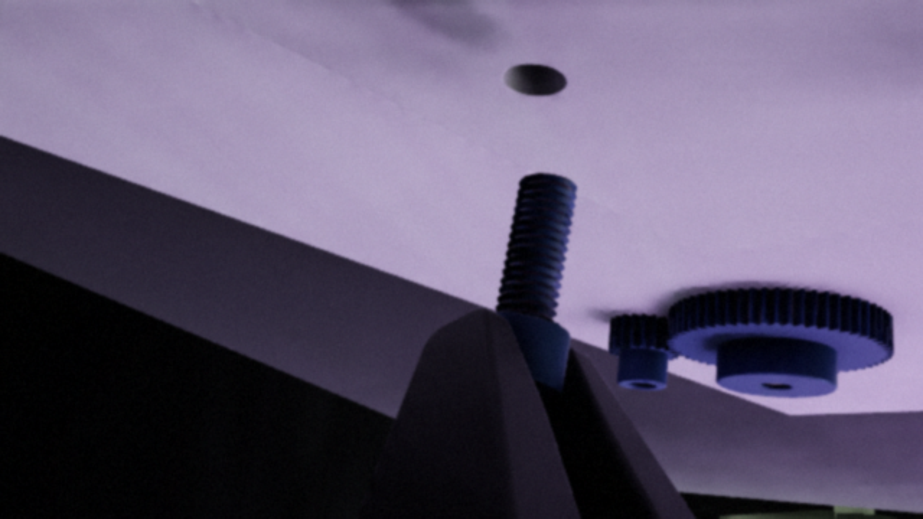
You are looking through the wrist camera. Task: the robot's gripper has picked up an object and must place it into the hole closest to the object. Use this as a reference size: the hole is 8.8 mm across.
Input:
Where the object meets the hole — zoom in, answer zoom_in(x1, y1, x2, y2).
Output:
zoom_in(370, 0, 820, 450)
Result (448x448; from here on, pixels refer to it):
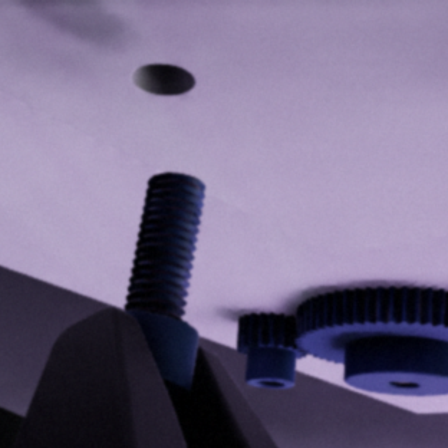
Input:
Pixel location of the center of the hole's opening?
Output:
[162, 80]
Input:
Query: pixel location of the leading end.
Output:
[177, 184]
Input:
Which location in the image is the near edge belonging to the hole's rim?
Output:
[164, 65]
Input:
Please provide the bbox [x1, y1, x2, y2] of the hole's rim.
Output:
[131, 65, 194, 95]
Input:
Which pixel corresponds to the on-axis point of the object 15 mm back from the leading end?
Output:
[158, 289]
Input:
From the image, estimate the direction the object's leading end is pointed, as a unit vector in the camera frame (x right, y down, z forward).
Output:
[0.19, -0.93, 0.31]
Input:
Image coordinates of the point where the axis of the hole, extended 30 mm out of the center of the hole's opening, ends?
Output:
[141, 284]
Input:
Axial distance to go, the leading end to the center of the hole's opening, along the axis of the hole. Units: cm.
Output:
1.55 cm
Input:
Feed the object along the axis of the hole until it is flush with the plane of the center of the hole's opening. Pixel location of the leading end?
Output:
[187, 82]
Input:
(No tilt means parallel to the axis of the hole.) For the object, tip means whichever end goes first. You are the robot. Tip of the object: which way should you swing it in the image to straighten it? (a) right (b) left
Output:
b
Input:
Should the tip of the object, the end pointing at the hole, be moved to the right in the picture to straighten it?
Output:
No
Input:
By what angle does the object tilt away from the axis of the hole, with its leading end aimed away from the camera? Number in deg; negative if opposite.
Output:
1
